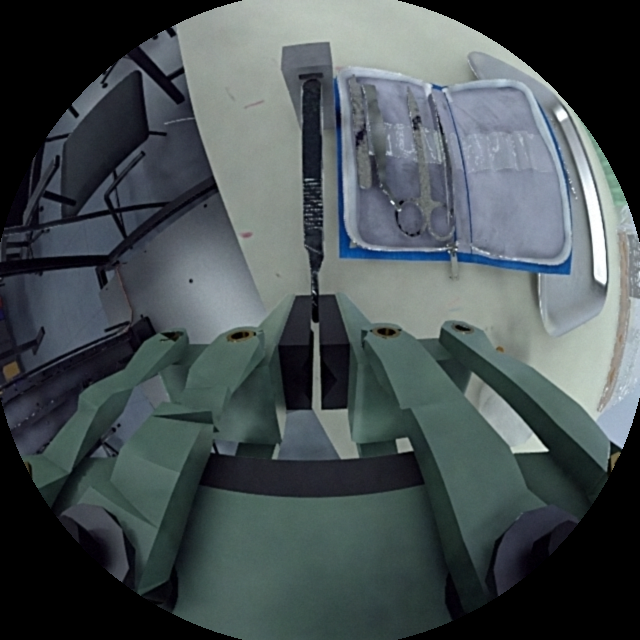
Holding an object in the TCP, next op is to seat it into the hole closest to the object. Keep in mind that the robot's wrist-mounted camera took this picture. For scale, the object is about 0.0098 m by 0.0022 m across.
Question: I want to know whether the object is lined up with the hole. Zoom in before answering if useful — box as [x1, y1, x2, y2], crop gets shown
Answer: [250, 40, 350, 140]
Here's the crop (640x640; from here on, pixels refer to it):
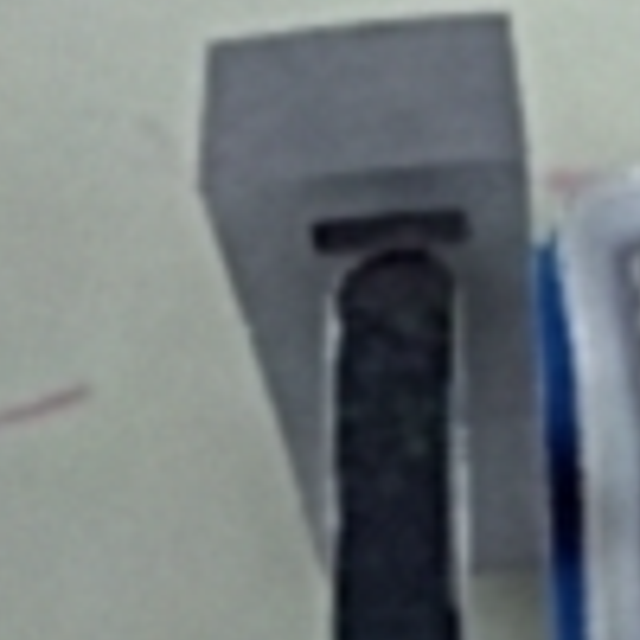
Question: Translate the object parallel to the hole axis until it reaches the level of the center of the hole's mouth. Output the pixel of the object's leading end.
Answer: [393, 250]
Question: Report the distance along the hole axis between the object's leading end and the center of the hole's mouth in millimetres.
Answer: 1 mm
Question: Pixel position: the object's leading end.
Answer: [393, 255]
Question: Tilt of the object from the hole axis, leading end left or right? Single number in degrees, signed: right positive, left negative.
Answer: 1
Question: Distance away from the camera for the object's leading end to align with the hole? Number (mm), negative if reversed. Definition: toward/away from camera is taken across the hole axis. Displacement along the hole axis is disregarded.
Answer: -2
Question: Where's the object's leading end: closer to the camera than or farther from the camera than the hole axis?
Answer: Farther
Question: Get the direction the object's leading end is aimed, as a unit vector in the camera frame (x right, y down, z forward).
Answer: [-0.02, -0.96, -0.28]
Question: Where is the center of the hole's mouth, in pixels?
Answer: [390, 231]
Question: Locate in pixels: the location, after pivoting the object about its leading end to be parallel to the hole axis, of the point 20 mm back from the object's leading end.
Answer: [400, 414]
